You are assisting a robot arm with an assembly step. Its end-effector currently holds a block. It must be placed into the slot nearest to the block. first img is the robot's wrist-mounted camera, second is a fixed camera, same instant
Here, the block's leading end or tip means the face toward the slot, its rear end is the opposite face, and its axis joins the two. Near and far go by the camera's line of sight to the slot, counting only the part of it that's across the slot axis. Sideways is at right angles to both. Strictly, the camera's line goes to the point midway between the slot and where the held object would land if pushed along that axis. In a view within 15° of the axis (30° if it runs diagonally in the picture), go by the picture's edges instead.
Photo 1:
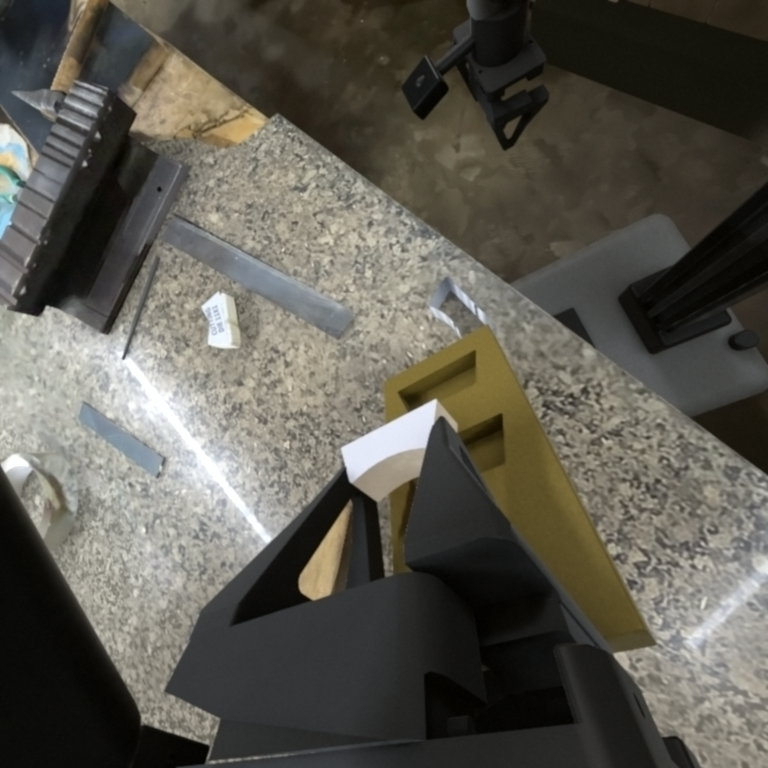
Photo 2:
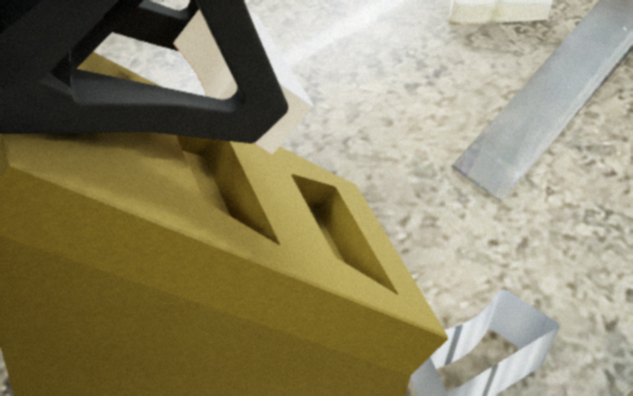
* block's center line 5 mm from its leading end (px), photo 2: x=228, y=77
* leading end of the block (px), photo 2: x=217, y=91
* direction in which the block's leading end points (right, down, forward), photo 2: [-0.63, 0.71, 0.32]
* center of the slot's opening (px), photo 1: x=455, y=457
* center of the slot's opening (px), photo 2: x=218, y=170
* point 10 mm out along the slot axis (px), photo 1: x=444, y=445
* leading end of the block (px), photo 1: x=411, y=465
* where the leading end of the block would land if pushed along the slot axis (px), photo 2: x=185, y=130
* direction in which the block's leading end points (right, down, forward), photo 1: [0.58, 0.61, 0.54]
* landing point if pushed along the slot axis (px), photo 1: x=429, y=482
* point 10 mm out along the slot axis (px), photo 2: x=240, y=144
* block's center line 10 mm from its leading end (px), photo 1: x=398, y=454
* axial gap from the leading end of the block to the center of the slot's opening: 15.4 mm

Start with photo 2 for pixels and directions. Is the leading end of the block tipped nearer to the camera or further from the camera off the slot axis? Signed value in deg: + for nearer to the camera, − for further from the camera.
0.0
